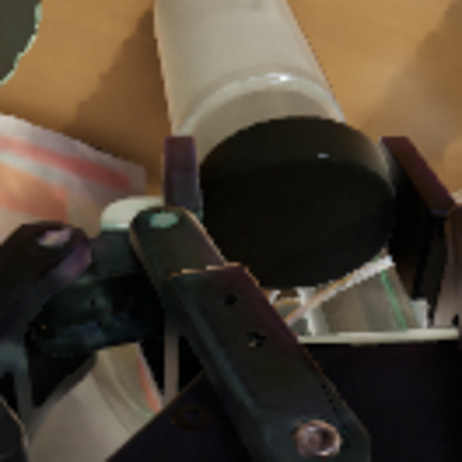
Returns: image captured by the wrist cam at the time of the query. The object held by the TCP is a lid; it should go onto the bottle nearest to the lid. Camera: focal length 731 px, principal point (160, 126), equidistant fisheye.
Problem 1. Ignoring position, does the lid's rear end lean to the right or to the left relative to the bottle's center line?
left

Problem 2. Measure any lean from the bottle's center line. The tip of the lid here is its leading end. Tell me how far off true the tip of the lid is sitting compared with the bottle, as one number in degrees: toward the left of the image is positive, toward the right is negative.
-8°

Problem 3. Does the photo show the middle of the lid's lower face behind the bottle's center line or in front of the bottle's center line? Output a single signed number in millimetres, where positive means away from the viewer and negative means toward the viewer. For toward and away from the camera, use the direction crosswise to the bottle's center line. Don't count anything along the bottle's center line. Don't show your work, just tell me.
0

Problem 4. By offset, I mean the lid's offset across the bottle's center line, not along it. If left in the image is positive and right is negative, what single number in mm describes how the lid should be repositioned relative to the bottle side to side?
+3 mm

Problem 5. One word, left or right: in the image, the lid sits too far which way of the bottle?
right

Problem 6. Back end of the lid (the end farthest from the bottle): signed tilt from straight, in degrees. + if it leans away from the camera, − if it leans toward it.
3°

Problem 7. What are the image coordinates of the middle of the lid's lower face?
(291, 190)

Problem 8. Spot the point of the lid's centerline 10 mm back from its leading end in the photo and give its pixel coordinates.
(295, 223)

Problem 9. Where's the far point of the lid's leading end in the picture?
(309, 249)

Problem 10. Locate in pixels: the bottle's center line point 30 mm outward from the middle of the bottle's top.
(291, 239)

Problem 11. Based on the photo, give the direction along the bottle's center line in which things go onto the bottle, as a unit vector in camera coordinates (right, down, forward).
[-0.09, -0.59, 0.80]

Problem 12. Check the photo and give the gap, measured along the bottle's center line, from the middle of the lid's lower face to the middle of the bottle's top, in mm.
16

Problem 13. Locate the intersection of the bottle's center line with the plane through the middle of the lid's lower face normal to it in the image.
(277, 194)

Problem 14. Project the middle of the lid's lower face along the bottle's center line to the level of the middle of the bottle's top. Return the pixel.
(276, 148)
